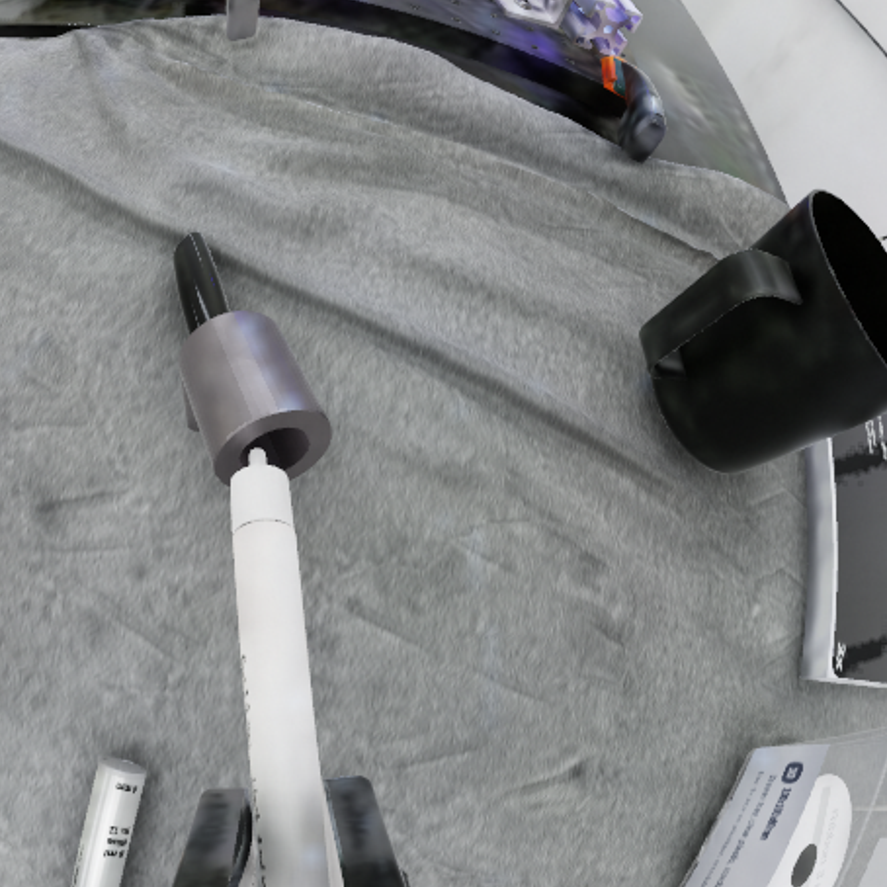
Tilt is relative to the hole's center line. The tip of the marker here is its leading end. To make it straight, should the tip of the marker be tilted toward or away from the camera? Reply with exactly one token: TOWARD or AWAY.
TOWARD
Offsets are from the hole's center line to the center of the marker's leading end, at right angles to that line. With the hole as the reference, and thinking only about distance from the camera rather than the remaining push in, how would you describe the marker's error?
Closer to the camera than the target
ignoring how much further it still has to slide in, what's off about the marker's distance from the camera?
it's too close
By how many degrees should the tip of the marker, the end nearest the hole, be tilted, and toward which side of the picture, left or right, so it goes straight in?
13.9° to the left
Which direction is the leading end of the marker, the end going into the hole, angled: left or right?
right
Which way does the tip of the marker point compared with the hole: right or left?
Right
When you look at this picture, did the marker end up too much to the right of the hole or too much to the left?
left
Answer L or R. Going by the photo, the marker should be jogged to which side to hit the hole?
R
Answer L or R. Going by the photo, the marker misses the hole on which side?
L
